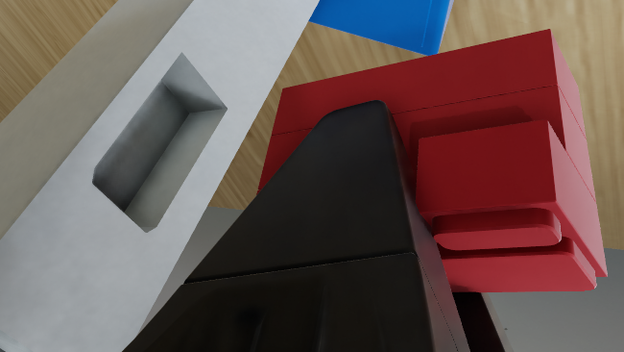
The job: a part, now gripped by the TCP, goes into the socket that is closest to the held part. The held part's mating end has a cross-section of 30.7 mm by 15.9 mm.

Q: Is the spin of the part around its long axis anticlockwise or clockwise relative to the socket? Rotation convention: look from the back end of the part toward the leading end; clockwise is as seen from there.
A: Anticlockwise
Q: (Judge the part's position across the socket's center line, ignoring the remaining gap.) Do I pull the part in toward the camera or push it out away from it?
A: Push it out away from the camera, 3.3 mm.
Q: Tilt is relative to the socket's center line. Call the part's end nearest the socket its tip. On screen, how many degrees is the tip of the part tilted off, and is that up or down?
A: 4°, down
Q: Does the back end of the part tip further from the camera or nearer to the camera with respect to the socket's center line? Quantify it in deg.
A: Further, 2 degrees
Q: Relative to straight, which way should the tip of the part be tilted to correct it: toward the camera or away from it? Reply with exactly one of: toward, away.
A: away
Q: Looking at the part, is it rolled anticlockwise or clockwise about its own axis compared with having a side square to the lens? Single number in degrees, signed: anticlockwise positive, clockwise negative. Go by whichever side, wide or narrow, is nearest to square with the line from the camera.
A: -28
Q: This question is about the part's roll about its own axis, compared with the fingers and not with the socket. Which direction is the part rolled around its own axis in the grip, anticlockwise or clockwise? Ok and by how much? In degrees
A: Anticlockwise, 12 degrees
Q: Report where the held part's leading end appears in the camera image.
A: (290, 187)
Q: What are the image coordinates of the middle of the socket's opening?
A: (167, 138)
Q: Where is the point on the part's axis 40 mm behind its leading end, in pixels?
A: (520, 159)
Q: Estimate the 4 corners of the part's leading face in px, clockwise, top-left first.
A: (282, 88), (328, 130), (298, 297), (238, 265)
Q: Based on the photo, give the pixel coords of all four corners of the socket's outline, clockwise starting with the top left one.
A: (181, 51), (228, 108), (150, 237), (86, 178)
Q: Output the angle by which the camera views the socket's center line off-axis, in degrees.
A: 40 degrees
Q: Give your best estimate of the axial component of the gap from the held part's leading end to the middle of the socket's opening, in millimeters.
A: 35.5 mm
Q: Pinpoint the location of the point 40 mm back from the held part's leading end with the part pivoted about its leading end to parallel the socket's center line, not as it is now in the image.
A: (521, 182)
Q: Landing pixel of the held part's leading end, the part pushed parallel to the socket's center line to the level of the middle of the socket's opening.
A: (152, 190)
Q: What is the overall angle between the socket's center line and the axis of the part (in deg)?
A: 5 degrees
